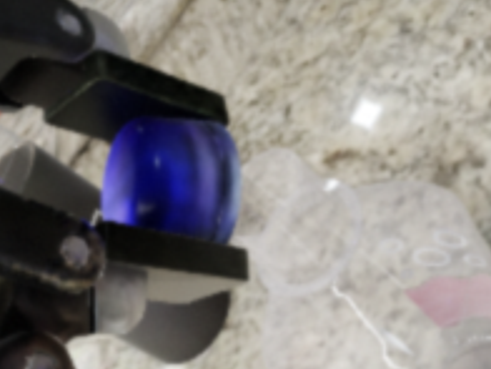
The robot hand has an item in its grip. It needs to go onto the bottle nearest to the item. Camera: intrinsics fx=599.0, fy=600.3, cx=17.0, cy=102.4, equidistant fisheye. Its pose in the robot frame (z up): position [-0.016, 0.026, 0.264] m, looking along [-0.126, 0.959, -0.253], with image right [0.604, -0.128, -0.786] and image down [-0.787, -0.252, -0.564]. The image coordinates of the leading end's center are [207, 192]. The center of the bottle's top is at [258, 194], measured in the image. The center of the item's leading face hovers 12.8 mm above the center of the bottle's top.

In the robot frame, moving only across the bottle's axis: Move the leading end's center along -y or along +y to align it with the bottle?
+y

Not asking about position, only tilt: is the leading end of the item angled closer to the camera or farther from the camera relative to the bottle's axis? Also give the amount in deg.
2° closer

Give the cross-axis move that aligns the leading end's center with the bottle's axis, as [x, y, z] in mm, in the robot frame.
[6.8, 1.6, 0.0]

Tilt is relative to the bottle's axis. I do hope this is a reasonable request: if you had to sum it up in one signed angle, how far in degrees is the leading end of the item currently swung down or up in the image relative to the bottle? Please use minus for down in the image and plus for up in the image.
+29°

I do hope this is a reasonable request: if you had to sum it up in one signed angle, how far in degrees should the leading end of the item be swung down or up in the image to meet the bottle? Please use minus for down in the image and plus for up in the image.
-29°

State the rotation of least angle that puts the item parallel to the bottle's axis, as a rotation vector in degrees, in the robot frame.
[1, 29, 0]

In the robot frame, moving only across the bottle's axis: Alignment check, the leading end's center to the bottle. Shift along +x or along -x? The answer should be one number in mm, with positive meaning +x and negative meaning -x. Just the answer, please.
6.8

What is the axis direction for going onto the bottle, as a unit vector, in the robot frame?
[0.00, 0.00, -1.00]
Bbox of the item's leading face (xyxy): [177, 122, 242, 263]
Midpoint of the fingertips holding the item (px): [208, 198]
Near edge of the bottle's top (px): [287, 216]
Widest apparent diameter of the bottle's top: 110 px
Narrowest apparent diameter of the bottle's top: 66 px
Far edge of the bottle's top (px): [233, 175]
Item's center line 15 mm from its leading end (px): [143, 188]
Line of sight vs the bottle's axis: 52°
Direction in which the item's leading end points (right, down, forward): [0.98, 0.11, 0.14]
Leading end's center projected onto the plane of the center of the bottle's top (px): [242, 220]
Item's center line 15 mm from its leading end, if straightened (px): [159, 156]
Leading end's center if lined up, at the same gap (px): [223, 165]
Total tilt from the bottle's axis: 29°
